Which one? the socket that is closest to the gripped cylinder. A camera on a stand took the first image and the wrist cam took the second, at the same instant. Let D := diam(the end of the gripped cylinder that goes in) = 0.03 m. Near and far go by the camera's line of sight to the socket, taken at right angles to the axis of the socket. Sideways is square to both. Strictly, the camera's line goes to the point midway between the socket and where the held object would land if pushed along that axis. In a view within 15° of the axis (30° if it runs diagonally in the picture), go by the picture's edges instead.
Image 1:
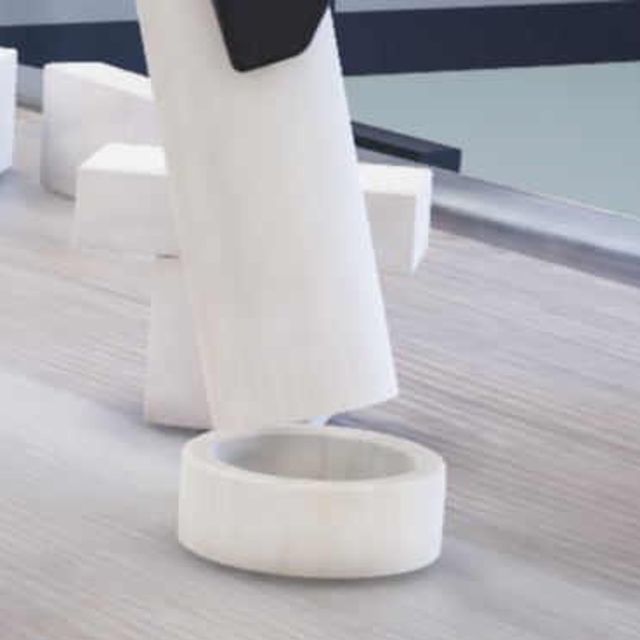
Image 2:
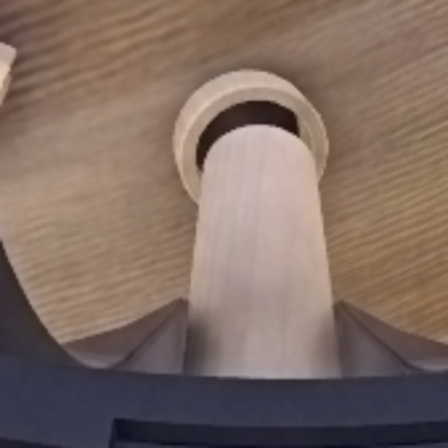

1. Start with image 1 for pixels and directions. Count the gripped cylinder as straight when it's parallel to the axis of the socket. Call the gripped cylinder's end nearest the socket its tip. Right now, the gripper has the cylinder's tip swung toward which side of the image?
Right
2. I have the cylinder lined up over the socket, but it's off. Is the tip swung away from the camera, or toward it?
Toward the camera.
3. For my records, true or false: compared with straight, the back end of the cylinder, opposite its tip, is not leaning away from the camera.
False
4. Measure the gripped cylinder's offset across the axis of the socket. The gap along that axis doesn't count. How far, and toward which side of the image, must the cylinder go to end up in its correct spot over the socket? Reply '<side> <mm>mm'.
right 1.8mm
